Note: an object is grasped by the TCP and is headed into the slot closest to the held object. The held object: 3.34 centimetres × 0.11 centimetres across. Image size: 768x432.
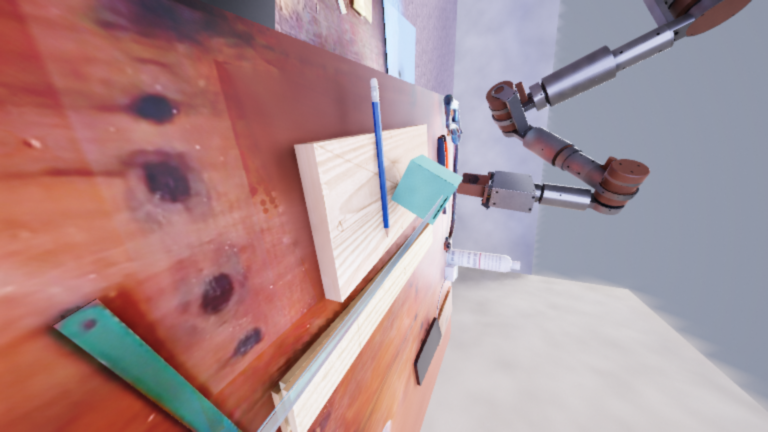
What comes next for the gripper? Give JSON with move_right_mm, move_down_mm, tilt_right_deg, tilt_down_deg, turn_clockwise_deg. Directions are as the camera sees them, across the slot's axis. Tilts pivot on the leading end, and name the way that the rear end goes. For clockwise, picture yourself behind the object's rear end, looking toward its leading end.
{"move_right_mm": 3.9, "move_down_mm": 2.2, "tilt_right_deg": 0, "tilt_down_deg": 1, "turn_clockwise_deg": 2}
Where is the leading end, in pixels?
(436, 207)
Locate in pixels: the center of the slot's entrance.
(440, 208)
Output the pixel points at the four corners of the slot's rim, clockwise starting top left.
(446, 195), (448, 196), (433, 219), (432, 218)
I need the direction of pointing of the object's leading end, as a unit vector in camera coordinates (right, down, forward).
[0.41, -0.34, 0.84]
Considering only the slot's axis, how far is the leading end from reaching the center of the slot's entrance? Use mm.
Unclear at this size: about 0 to 26 mm. A closer look would settle it.
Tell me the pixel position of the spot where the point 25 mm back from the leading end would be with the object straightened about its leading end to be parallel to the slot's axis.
(430, 214)
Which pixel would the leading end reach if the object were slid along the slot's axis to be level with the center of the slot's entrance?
(436, 205)
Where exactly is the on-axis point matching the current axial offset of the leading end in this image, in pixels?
(439, 209)
